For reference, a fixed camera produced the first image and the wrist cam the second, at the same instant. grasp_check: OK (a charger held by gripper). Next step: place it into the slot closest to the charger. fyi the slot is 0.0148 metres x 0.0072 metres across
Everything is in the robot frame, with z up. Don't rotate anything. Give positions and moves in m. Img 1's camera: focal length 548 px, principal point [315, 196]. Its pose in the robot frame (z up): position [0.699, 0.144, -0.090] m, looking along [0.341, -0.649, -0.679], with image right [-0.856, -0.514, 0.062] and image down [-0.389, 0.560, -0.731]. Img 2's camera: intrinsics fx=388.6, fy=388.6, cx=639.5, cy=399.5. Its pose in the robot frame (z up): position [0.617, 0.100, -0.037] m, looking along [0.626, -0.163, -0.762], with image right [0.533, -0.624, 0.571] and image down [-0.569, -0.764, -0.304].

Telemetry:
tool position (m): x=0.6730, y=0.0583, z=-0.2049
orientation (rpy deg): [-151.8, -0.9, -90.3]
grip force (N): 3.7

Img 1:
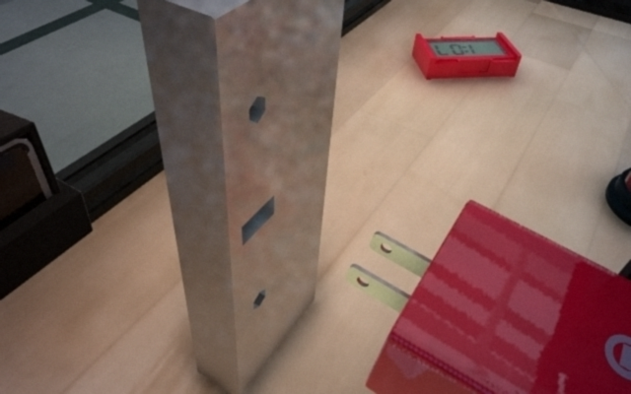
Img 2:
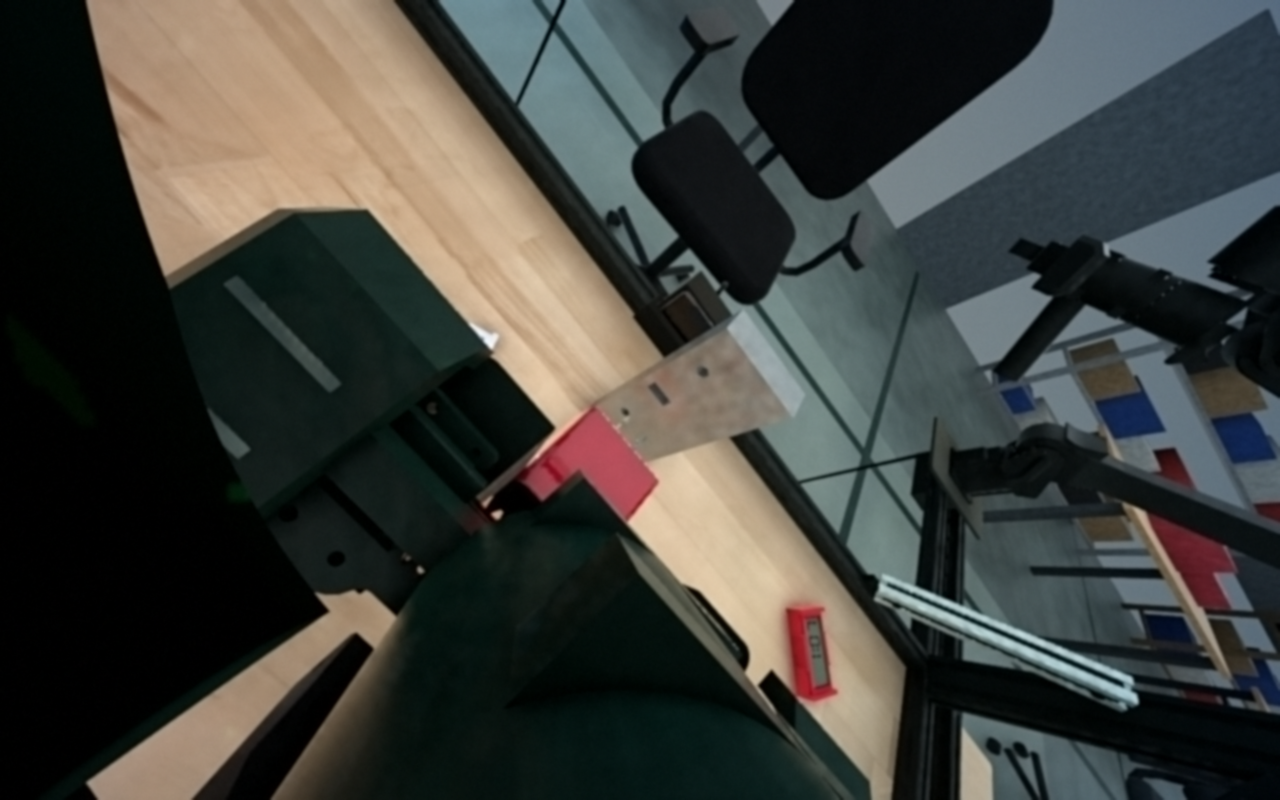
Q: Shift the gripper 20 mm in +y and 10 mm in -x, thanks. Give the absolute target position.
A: x=0.6630, y=0.0783, z=-0.2049
